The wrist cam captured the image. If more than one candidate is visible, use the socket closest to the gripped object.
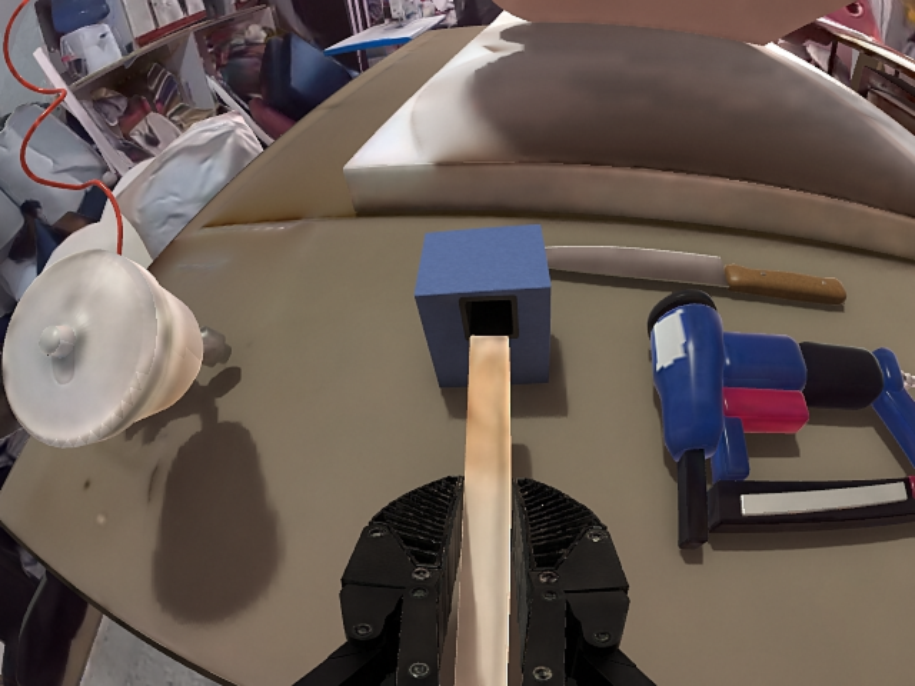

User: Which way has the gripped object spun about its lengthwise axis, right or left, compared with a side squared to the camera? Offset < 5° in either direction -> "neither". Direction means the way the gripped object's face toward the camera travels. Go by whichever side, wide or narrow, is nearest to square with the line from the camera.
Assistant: neither
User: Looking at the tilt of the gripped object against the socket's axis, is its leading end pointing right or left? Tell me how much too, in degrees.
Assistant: 0.7° right
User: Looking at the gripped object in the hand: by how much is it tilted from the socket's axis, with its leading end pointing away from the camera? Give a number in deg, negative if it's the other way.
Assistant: -8.1
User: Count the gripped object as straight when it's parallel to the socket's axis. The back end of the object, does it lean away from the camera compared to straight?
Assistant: Yes
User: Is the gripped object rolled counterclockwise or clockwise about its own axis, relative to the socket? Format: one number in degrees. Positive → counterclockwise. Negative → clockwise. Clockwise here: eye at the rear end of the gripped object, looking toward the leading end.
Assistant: -3.1
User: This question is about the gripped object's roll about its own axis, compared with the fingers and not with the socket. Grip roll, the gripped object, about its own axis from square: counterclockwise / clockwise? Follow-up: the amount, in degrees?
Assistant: 1.6° counterclockwise
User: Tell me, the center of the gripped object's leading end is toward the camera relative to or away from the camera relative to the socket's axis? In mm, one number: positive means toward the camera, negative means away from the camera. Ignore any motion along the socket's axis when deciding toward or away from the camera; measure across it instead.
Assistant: 6.1
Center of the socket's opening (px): (489, 318)
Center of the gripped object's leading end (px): (490, 346)
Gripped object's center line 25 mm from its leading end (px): (489, 393)
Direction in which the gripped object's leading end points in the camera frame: [0.05, -0.83, 0.56]
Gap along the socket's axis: 24.5 mm
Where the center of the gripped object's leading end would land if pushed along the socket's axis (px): (490, 310)
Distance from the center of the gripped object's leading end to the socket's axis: 6.1 mm
